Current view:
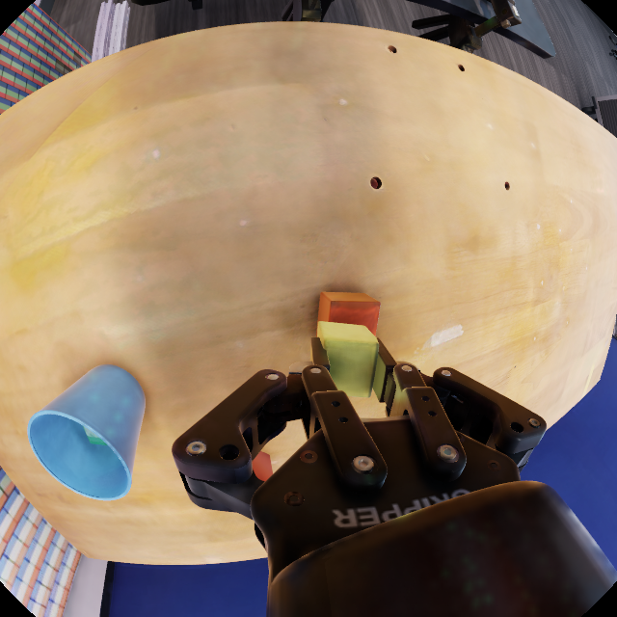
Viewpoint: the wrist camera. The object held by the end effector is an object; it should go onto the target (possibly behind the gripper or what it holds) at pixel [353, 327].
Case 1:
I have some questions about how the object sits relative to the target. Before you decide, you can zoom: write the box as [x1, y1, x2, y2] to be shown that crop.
[250, 230, 440, 420]
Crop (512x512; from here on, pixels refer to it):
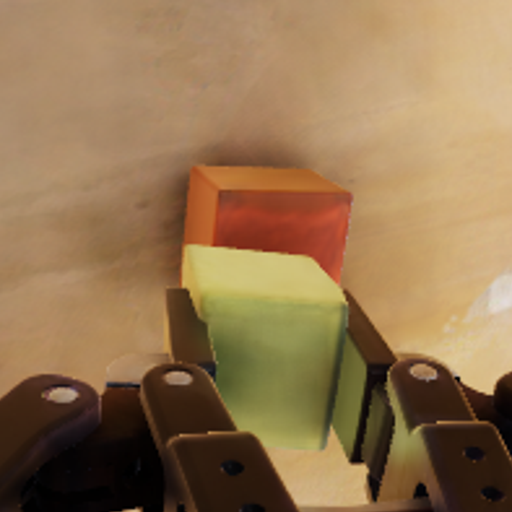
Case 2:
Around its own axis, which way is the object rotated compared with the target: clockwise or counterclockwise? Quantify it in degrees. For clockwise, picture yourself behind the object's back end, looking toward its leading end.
2° counterclockwise
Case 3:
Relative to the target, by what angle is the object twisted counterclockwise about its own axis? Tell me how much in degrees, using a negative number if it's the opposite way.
2
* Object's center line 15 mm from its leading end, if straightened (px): (265, 343)
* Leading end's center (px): (243, 316)
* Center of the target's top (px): (280, 262)
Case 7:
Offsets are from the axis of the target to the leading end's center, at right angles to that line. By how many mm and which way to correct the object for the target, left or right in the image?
15.2 mm right
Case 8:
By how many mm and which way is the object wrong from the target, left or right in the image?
15.2 mm left
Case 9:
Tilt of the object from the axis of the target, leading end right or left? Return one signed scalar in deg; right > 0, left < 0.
15
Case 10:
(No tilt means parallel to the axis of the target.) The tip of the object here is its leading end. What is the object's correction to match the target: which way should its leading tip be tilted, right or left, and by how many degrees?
Left, 15 degrees
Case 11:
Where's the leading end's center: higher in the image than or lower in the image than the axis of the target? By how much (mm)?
6.1 mm lower
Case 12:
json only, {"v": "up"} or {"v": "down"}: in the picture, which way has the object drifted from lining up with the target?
{"v": "down"}
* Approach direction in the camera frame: [-0.22, -0.27, 0.94]
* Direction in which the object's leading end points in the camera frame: [0.04, -0.29, 0.96]
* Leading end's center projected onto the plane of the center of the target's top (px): (222, 290)
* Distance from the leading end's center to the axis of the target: 16.4 mm
